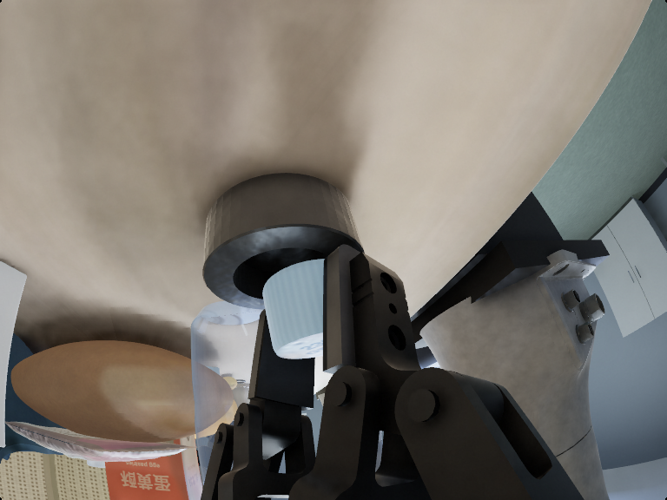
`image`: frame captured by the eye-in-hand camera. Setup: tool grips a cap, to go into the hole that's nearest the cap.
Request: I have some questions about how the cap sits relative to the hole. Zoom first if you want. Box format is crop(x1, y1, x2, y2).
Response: crop(170, 180, 410, 420)
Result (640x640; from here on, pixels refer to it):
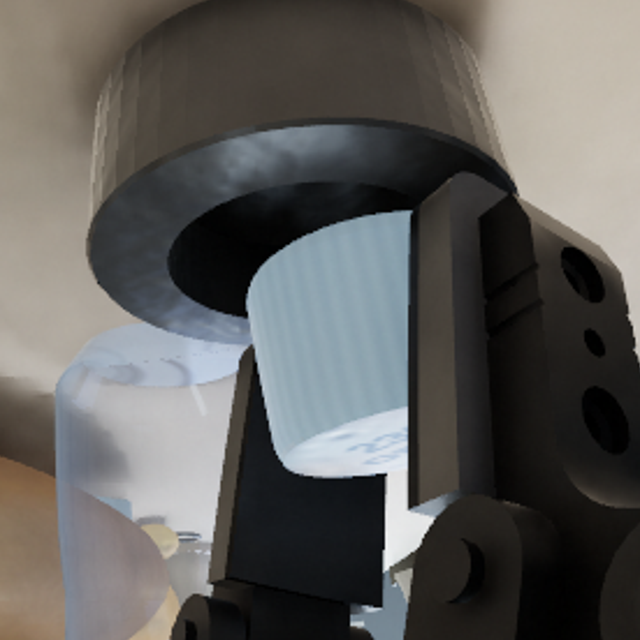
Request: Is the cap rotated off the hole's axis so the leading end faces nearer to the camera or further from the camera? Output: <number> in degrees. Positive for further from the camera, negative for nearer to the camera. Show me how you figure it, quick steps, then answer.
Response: Leading end at (375, 278)
10 mm back along its center line: (391, 349)
If it were straight, that would be at (388, 349)
The difference has a component of 0.4 px further from the camera
At about 2.9 px/mm, that's 0.4 / 2.9 = 0.1 mm
Its rear end leans asin(0.1 / 10) = 1° that way, so its leading end points nearer to the camera
So: -1
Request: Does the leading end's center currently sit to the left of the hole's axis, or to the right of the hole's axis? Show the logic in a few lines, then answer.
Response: Leading end at (375, 278), hole at (307, 261)
Gap along the axis ≈ 3.0 mm
Pushed straight in, it lands at (372, 258)
Its miss has a component of 63.9 px to the right
Scale that way ≈ 7.63 px/mm
Offset = 63.9 / 7.63 = 8.4 mm
So: Right
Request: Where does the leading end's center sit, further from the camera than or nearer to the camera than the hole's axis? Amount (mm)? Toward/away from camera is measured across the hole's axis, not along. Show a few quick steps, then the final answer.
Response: Leading end at (375, 278), hole at (307, 261)
Gap along the axis ≈ 3.0 mm
Pushed straight in, it lands at (372, 258)
Its miss has a component of 6.1 px further from the camera
Scale that way ≈ 3.62 px/mm
Offset = 6.1 / 3.62 = 1.7 mm
So: 1.7 mm further
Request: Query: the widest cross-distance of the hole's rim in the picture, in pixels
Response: 280
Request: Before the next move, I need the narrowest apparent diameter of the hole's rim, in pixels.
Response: 136
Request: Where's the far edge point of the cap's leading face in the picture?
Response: (378, 328)
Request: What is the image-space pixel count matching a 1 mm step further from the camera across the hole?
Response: 3.7
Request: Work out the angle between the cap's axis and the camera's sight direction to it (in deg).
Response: 64
